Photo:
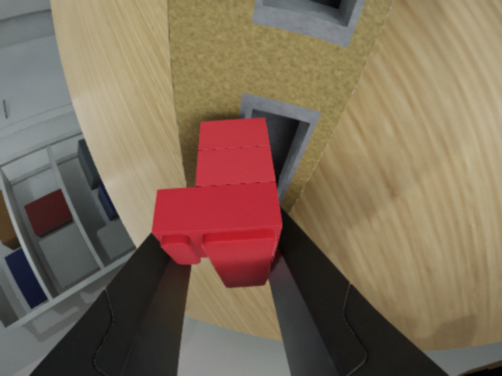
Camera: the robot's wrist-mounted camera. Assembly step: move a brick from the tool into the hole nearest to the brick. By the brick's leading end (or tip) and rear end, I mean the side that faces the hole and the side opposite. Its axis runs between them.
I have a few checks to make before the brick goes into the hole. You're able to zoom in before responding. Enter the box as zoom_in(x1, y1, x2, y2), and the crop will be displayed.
zoom_in(70, 20, 370, 320)
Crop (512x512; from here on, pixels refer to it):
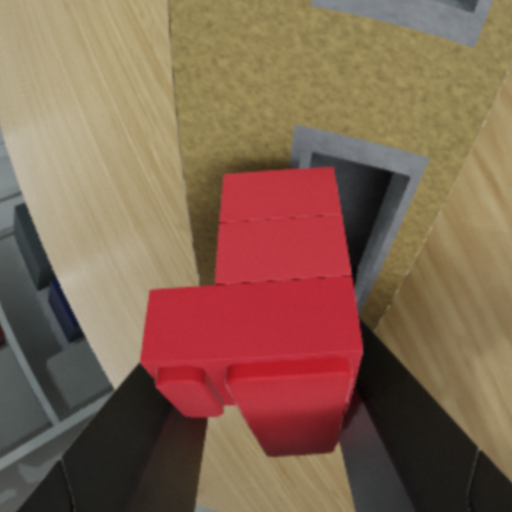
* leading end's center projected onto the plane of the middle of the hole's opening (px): [295, 238]
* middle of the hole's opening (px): [330, 256]
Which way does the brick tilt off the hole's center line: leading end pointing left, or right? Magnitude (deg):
left, 15.6 degrees
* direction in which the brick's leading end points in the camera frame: [-0.07, -0.83, 0.55]
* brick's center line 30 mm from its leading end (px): [296, 425]
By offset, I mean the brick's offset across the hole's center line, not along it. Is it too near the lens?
Yes
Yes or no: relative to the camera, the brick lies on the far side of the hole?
No
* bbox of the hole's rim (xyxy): [279, 149, 411, 323]
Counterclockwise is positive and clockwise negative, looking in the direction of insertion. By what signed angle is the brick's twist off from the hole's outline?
+7.8°
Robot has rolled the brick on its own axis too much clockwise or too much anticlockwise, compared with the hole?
anticlockwise
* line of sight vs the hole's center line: 51.4 degrees
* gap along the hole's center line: 0.007 m
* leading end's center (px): [286, 267]
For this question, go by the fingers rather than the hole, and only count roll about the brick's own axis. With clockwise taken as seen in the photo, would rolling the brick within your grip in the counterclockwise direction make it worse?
Yes
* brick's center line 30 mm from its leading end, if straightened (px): [243, 420]
